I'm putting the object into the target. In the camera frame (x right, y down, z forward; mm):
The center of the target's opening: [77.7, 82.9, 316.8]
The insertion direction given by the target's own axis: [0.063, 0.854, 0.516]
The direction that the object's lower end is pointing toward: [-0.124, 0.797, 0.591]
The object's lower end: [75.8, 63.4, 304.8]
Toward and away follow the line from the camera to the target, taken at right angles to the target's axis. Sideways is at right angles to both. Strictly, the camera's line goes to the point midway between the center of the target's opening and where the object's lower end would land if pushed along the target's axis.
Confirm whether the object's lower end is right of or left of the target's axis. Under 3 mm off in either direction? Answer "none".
none
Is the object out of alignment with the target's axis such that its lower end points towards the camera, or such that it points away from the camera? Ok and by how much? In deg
away, 2 degrees
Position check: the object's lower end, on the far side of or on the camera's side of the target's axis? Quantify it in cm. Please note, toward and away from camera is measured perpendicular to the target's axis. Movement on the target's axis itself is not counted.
camera's side, 0.03 cm
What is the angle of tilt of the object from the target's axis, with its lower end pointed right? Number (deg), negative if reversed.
-12
